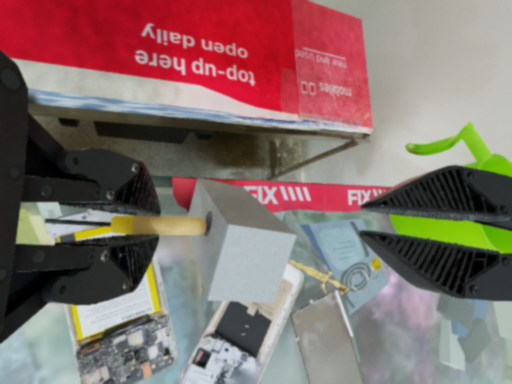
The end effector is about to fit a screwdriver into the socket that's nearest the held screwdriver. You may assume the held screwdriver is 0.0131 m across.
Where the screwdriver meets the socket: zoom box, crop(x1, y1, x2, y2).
crop(120, 180, 220, 280)
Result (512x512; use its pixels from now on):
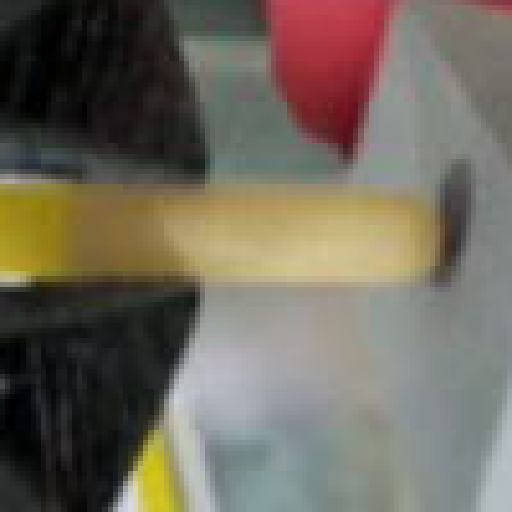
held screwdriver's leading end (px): (431, 236)
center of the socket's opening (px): (450, 223)
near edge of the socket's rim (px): (466, 225)
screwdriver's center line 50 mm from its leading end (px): (57, 230)
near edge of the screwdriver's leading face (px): (442, 238)
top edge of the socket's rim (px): (460, 165)
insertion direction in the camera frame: [0.90, 0.19, 0.40]
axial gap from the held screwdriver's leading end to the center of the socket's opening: 2 mm
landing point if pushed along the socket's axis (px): (444, 238)
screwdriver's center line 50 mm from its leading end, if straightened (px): (62, 183)
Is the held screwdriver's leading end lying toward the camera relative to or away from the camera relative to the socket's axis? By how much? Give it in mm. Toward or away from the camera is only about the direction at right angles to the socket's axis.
Unclear from this view: probably between 2 mm toward and 10 mm away. A closer look or another angle would help.
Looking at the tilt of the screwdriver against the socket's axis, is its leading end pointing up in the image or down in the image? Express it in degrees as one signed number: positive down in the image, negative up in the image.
-7
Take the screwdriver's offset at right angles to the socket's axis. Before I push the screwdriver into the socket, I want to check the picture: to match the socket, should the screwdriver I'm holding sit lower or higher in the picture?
higher
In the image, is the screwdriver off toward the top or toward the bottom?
Bottom
